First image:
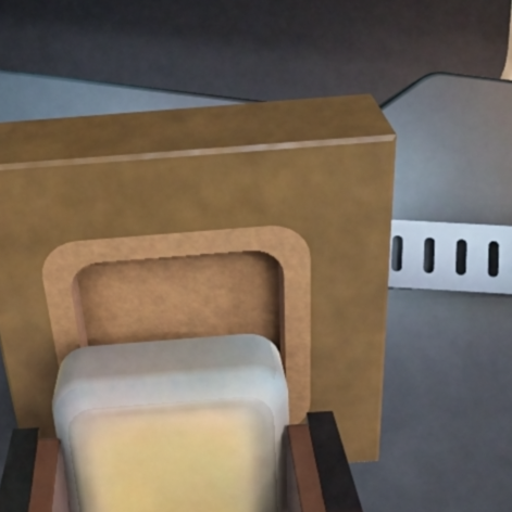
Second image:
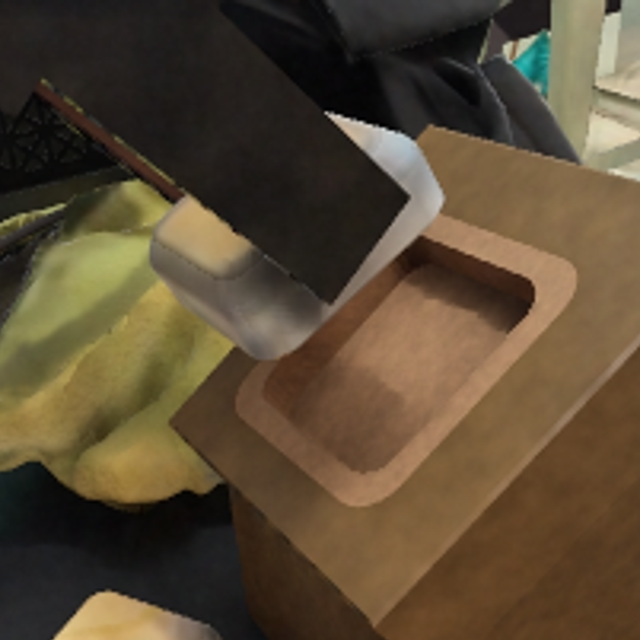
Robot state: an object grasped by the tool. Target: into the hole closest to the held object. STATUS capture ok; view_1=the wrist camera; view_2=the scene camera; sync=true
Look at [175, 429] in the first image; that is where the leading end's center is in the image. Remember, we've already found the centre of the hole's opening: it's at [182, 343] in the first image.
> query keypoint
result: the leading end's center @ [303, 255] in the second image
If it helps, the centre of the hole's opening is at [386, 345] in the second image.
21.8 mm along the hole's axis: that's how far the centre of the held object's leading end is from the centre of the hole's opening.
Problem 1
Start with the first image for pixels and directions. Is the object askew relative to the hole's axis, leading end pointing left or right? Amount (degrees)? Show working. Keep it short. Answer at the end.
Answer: Leading end at [175, 429]
10 mm back along its center line: [176, 472]
If it were straight, that would be at [176, 478]
The difference has a component of 0.2 px right
At about 6.81 px/mm, that's 0.2 / 6.81 = 0.0 mm
Its tail end leans asin(0.0 / 10) = 0° that way
=> 0°
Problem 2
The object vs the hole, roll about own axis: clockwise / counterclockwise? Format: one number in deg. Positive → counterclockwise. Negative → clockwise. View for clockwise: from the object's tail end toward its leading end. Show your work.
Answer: Across its leading end, its midline runs from [69, 436] to [281, 421]
Matched to the hole, that would run from [69, 436] to [281, 421]
So it's rolled about 0°
=> 0
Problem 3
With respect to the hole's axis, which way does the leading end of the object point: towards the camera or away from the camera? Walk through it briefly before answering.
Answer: Leading end at [175, 429]
10 mm back along its center line: [176, 472]
If it were straight, that would be at [176, 478]
The difference has a component of 5.7 px towards the camera
At about 4.92 px/mm, that's 5.7 / 4.92 = 1.2 mm
Its tail end leans asin(1.2 / 10) = 7° that way, so its leading end points away from the camera
=> Away
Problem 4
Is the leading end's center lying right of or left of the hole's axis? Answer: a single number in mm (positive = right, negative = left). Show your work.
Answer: Leading end at [175, 429], hole at [182, 343]
Gap along the axis ≈ 21.8 mm
Pushed straight in, it lands at [173, 343]
Its miss has a component of 8.8 px left
Scale that way ≈ 5.5 px/mm
Offset = 8.8 / 5.5 = 1.6 mm
=> -1.6
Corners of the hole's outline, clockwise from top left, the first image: [66, 263], [283, 248], [286, 414], [93, 427]
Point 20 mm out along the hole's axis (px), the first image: [185, 421]
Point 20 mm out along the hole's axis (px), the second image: [315, 266]
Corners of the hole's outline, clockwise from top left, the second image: [400, 225], [551, 287], [369, 486], [252, 392]
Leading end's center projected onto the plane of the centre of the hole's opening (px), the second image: [381, 341]
